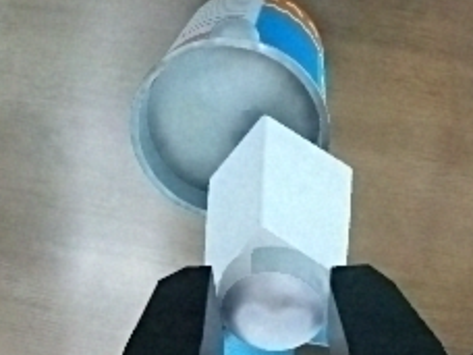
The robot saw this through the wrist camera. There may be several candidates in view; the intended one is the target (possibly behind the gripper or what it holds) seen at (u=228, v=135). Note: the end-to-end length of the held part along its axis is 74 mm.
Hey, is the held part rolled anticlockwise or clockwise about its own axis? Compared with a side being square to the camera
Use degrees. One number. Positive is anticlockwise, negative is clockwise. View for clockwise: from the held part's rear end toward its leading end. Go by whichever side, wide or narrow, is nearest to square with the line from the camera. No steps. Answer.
-30

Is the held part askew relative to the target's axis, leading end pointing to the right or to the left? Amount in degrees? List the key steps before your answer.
Leading end at (281, 176)
50 mm back along its center line: (273, 264)
If it were straight, that would be at (273, 266)
The difference has a component of 0.3 px to the left
At about 3.78 px/mm, that's 0.3 / 3.78 = 0.1 mm
Its rear end leans asin(0.1 / 50) = 0° that way
Final answer: 0 degrees

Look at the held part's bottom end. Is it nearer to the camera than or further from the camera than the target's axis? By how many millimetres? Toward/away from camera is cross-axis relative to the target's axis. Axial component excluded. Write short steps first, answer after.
Leading end at (281, 176), target at (228, 135)
Gap along the axis ≈ 1.5 mm
Pushed straight in, it lands at (281, 173)
Its miss has a component of 28.0 px further from the camera
Scale that way ≈ 2.69 px/mm
Offset = 28.0 / 2.69 = 10.4 mm
Final answer: Further, 10.4 mm

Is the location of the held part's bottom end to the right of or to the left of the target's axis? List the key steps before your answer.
Leading end at (281, 176), target at (228, 135)
Gap along the axis ≈ 1.5 mm
Pushed straight in, it lands at (281, 173)
Its miss has a component of 59.5 px to the right
Scale that way ≈ 3.02 px/mm
Offset = 59.5 / 3.02 = 19.7 mm
Final answer: Right
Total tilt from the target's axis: 1 degree
